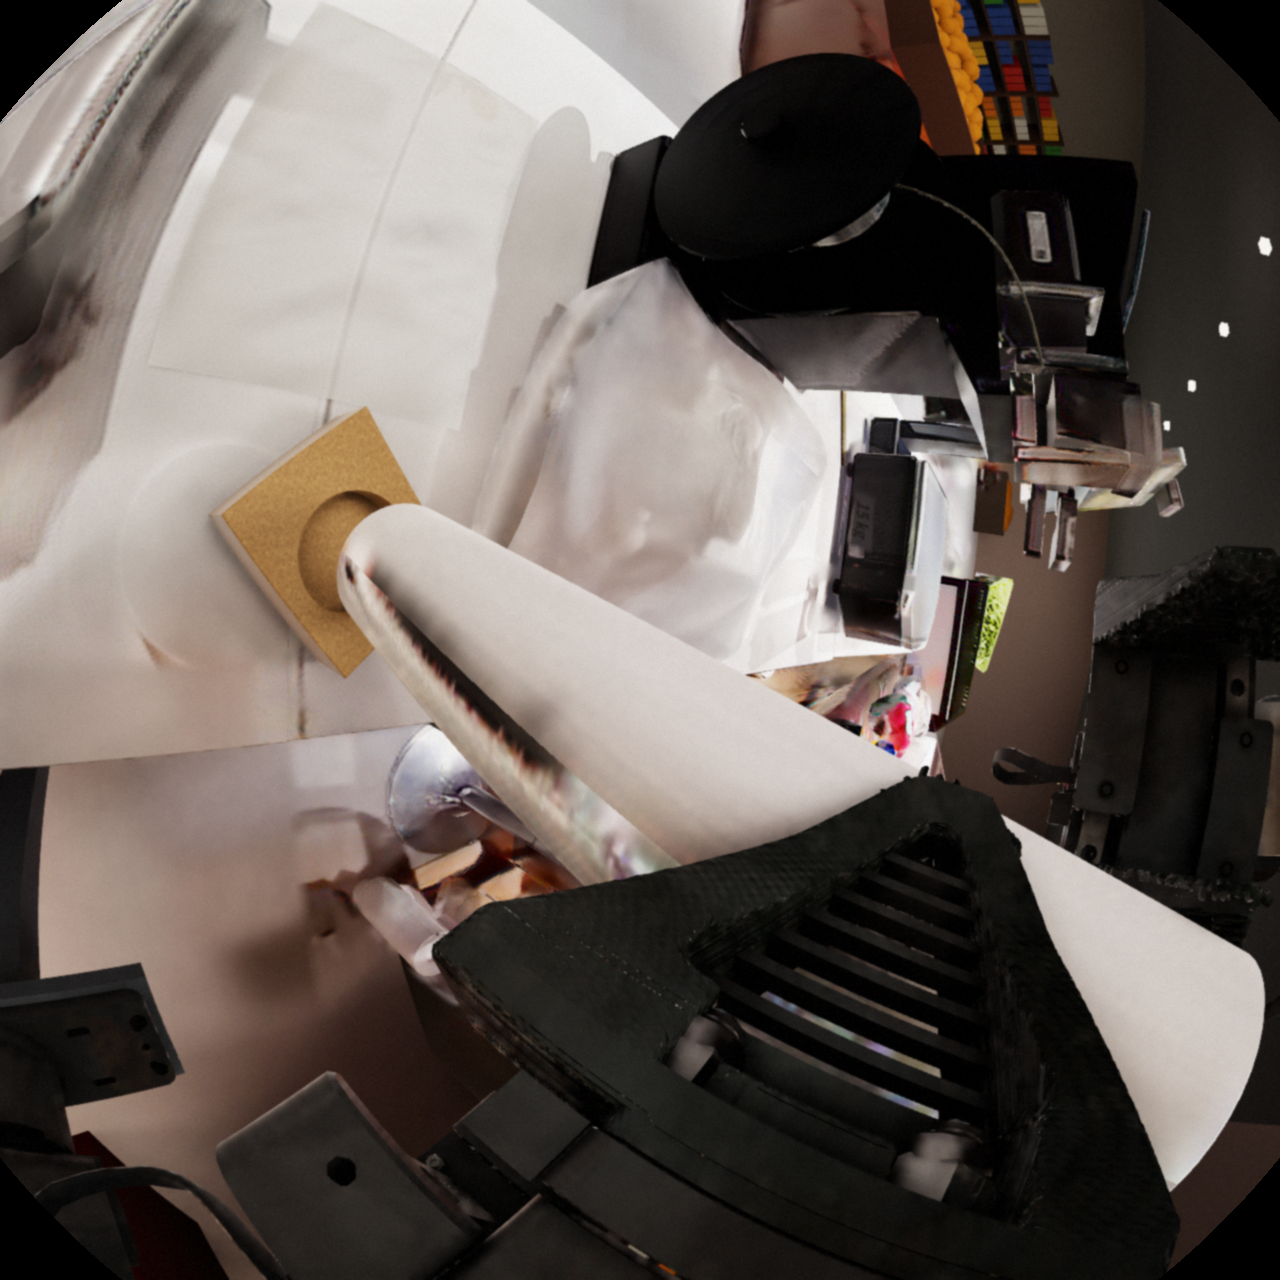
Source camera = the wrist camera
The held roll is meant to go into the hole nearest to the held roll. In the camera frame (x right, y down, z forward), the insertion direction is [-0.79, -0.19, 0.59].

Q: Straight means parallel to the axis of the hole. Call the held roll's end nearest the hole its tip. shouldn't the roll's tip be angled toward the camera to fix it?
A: yes
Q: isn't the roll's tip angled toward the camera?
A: no
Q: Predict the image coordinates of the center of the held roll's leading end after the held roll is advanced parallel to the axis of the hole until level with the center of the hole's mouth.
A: (366, 562)
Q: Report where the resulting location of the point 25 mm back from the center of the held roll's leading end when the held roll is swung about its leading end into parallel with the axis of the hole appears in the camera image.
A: (426, 574)
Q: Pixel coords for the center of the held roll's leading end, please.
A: (399, 569)
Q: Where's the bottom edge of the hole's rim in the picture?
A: (345, 617)
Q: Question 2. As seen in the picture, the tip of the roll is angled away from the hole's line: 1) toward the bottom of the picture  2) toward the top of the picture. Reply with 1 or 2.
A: 2
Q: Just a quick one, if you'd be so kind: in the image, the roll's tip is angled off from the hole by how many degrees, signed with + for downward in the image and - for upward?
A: -12°
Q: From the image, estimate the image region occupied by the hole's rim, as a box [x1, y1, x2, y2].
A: [297, 490, 409, 616]
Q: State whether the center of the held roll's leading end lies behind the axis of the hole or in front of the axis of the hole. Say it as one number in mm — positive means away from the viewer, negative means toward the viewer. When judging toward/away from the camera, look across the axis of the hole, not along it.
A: 6.7
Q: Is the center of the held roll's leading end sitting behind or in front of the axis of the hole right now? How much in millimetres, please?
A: 6.7 mm behind
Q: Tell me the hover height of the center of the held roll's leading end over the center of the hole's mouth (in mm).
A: 37.6
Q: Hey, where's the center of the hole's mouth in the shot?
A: (356, 554)
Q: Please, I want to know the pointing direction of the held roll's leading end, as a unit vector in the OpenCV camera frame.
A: [-0.67, -0.38, 0.64]
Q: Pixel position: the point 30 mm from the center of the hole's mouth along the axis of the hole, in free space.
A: (381, 558)
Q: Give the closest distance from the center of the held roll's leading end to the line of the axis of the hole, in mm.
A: 7.6
